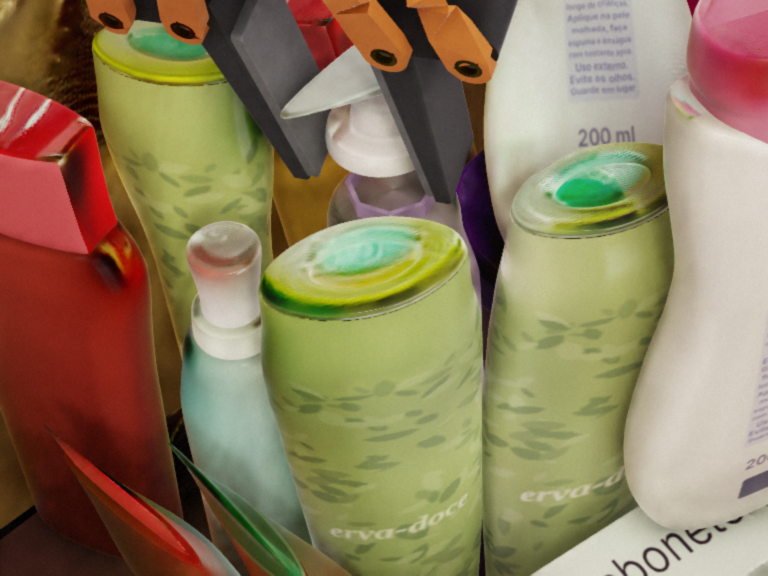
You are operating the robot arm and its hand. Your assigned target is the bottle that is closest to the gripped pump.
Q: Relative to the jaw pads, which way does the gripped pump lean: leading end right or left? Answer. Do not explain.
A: Left
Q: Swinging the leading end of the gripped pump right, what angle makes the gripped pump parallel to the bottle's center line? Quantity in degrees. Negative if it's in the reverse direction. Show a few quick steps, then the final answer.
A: Leading end at (383, 140)
10 mm back along its center line: (381, 111)
If it were straight, that would be at (380, 112)
The difference has a component of 0.8 px right
At about 3.8 px/mm, that's 0.8 / 3.8 = 0.2 mm
Its rear end leans asin(0.2 / 10) = 1° that way, so its leading end points left
Answer: 1
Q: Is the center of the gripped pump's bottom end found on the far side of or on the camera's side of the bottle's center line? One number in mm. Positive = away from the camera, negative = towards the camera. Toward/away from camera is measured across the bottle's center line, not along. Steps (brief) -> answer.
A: Leading end at (383, 140), bottle at (392, 180)
Gap along the axis ≈ 17.0 mm
Pushed straight on, it lands at (389, 184)
Its miss has a component of 3.3 px towards the camera
Scale that way ≈ 2.56 px/mm
Offset = 3.3 / 2.56 = 1.3 mm
Answer: -1.3
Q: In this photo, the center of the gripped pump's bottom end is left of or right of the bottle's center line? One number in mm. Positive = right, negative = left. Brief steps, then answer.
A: Leading end at (383, 140), bottle at (392, 180)
Gap along the axis ≈ 17.0 mm
Pushed straight on, it lands at (389, 184)
Its miss has a component of 3.9 px left
Scale that way ≈ 3.59 px/mm
Offset = 3.9 / 3.59 = 1.1 mm
Answer: -1.1
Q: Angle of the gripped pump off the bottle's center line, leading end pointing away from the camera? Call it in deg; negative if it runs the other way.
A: -2
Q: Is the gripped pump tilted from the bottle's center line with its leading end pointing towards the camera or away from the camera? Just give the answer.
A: Towards
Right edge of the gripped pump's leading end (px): (441, 134)
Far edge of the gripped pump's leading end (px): (379, 102)
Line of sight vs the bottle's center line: 45°
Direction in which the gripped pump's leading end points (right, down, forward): [0.07, 0.67, 0.74]
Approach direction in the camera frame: [0.09, 0.64, 0.76]
